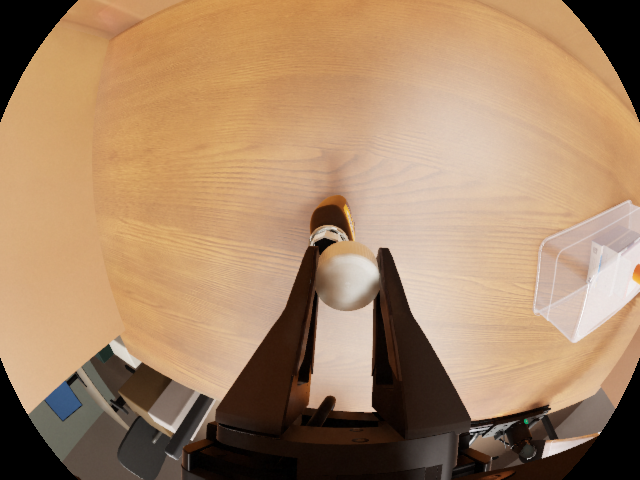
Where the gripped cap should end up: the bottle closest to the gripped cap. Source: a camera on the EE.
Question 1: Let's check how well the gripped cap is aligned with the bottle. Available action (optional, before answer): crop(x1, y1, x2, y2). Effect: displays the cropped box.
crop(290, 170, 440, 320)
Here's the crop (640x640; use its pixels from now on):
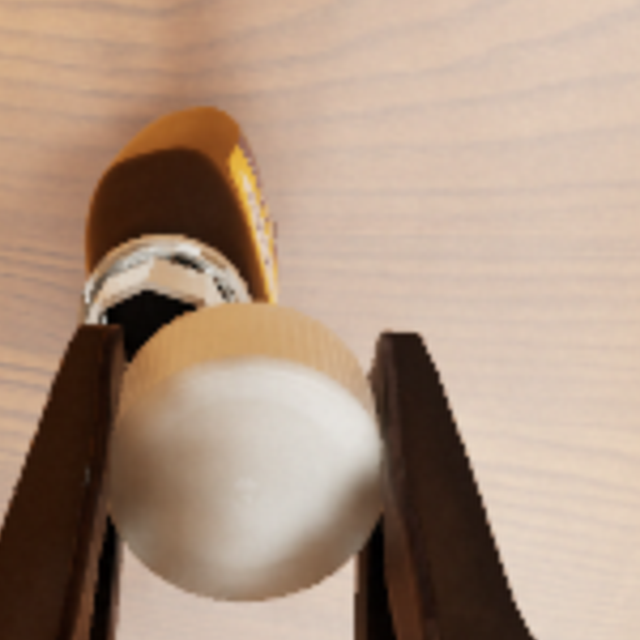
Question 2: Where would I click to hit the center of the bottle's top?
[153, 354]
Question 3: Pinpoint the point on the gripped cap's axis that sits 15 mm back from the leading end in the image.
[245, 488]
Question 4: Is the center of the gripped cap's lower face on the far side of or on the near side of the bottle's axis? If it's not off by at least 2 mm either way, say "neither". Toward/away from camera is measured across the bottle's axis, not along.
Near side
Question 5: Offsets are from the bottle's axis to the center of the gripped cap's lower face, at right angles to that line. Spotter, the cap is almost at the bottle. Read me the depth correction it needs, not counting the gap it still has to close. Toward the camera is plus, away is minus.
-11 mm
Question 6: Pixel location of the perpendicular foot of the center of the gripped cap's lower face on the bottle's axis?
[107, 478]
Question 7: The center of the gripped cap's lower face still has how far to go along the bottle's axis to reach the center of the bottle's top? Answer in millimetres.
41 mm
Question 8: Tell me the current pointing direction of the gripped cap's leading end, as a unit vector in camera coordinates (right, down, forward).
[0.10, -0.32, 0.94]
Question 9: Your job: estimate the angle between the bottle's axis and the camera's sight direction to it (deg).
23°
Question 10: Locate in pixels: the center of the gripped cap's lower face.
[244, 423]
